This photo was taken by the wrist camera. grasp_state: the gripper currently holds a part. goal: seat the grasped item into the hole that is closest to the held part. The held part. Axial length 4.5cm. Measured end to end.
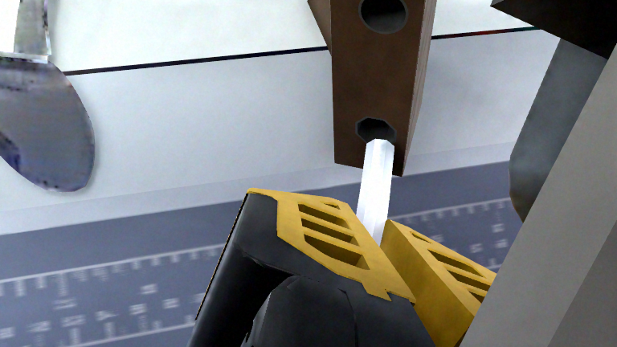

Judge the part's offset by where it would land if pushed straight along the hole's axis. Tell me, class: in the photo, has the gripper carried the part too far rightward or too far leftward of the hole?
It has carried it too far rightward.

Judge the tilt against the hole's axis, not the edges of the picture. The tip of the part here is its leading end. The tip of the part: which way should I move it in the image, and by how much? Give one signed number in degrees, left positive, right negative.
-6°

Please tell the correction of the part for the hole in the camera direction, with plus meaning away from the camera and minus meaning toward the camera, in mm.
-1 mm
